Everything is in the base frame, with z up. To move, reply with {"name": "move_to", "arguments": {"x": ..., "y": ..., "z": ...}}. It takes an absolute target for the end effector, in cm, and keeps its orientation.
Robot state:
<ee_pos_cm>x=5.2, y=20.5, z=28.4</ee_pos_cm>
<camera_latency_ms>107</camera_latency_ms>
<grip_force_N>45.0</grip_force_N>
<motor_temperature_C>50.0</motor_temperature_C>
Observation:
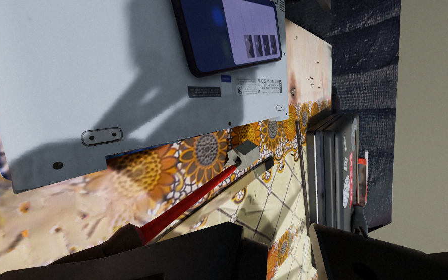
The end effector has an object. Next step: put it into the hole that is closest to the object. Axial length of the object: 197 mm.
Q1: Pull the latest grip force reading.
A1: 45.0 N

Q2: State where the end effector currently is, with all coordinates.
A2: x=5.2, y=20.5, z=28.4

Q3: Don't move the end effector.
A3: {"name": "move_to", "arguments": {"x": 5.2, "y": 20.5, "z": 28.4}}
